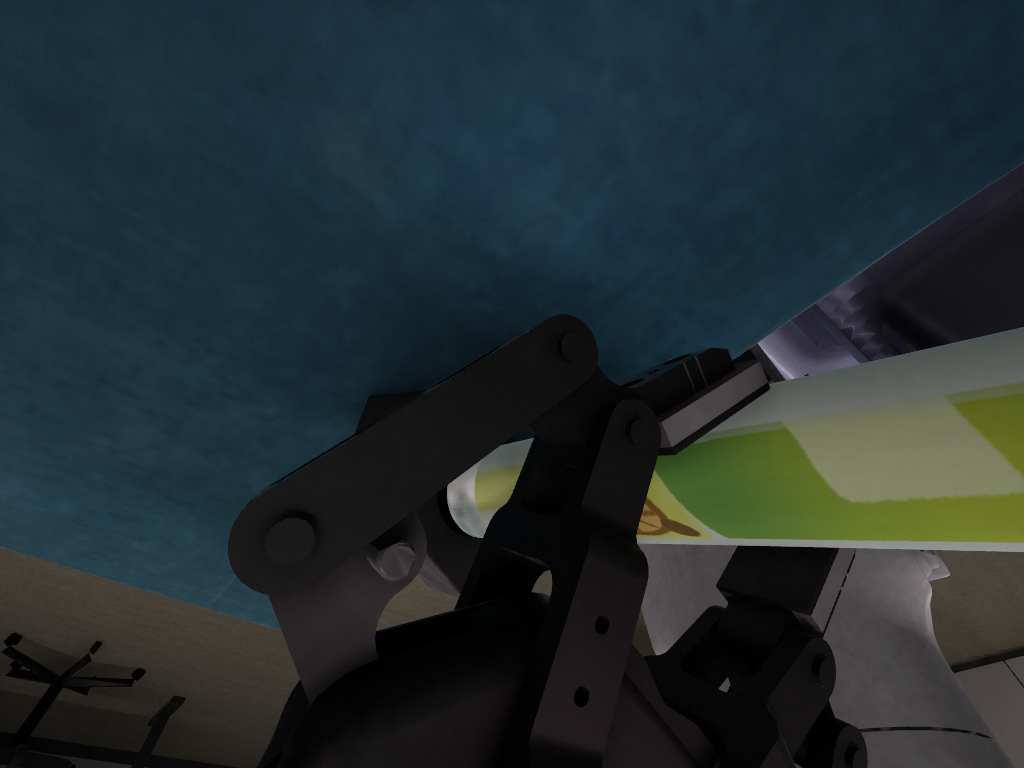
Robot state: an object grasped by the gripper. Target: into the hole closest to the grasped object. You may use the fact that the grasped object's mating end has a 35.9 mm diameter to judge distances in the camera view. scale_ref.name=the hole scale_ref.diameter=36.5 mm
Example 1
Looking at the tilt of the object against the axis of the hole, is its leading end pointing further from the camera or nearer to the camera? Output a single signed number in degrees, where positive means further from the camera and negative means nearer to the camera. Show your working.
Leading end at (479, 493)
50 mm back along its center line: (564, 485)
If it were straight, that would be at (558, 493)
The difference has a component of 6.3 px further from the camera
At about 2.14 px/mm, that's 6.3 / 2.14 = 2.9 mm
Its tail end leans asin(2.9 / 50) = 3° that way, so its leading end points nearer to the camera
=> -3
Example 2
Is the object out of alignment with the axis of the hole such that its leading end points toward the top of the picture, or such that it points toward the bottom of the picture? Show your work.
Leading end at (479, 493)
50 mm back along its center line: (564, 485)
If it were straight, that would be at (558, 493)
The difference has a component of 8.7 px toward the top of the picture
At about 2.97 px/mm, that's 8.7 / 2.97 = 2.9 mm
Its tail end leans asin(2.9 / 50) = 3° that way, so its leading end points toward the bottom of the picture
=> down
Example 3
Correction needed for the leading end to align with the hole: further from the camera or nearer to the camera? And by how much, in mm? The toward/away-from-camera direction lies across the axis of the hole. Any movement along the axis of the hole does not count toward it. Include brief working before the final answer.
Leading end at (479, 493), hole at (473, 493)
Gap along the axis ≈ 11.2 mm
Pushed straight in, it lands at (466, 494)
Its miss has a component of 6.6 px nearer to the camera
Scale that way ≈ 1.9 px/mm
Offset = 6.6 / 1.9 = 3.5 mm
=> further, 3.5 mm
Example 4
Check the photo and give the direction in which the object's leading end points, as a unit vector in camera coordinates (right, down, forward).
[-0.64, 0.24, 0.73]
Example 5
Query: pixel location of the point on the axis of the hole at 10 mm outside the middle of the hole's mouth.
(485, 493)
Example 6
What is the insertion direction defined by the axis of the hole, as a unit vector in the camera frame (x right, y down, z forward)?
[-0.60, 0.19, 0.78]
